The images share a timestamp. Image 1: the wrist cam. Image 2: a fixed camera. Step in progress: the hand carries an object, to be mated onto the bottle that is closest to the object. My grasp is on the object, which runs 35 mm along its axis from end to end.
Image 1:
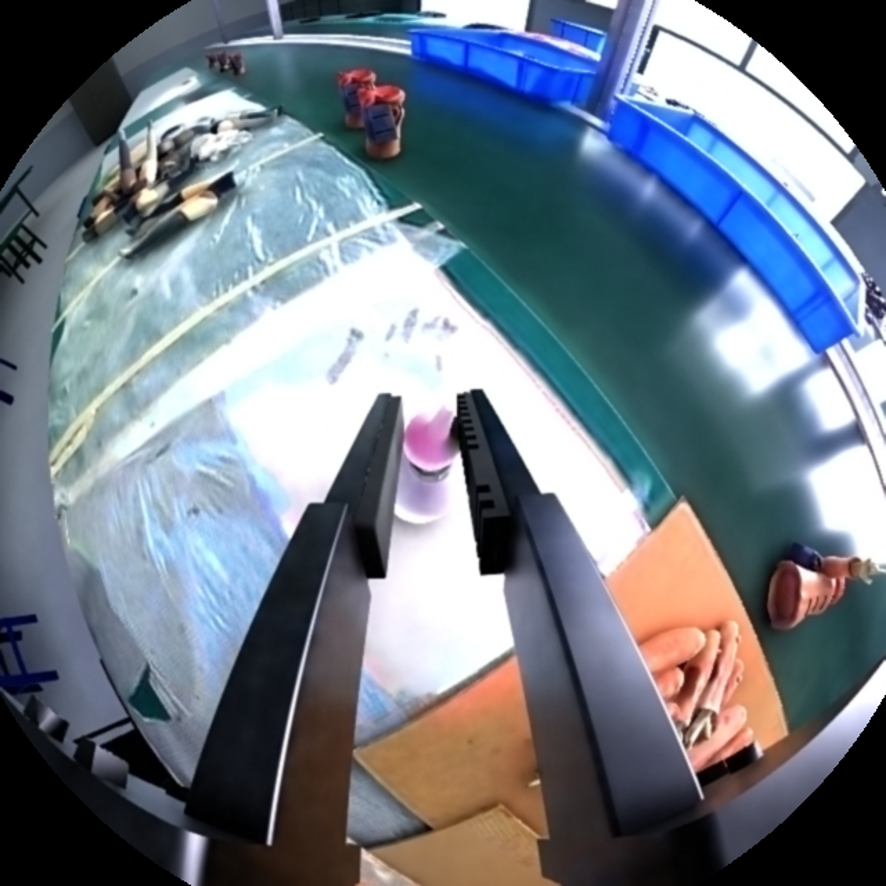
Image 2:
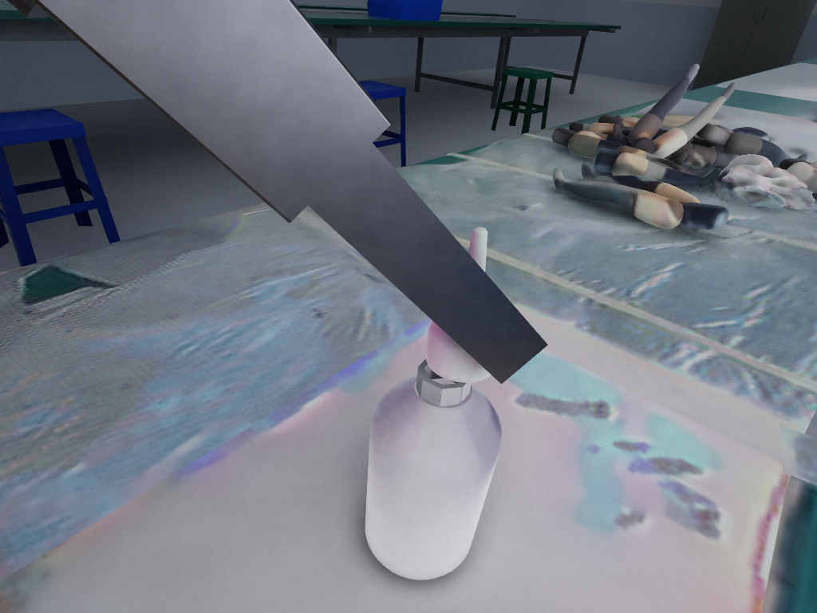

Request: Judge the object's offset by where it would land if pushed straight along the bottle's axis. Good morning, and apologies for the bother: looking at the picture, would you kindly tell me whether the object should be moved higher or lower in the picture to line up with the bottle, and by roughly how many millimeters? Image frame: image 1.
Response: Lower, by 3.7 mm

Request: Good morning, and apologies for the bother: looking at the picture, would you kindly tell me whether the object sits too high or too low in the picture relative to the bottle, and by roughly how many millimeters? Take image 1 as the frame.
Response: Too high, by 3.7 mm

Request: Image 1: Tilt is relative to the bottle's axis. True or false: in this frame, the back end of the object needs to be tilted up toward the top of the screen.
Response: True

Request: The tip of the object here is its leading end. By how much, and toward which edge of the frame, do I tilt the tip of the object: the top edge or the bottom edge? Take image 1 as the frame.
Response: 3° toward the bottom edge

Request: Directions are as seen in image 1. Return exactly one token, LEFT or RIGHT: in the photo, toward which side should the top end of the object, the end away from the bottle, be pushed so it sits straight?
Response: LEFT

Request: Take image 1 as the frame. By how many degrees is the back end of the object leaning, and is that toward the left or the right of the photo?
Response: 6°, toward the right.

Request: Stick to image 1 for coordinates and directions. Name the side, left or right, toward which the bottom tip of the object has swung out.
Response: left
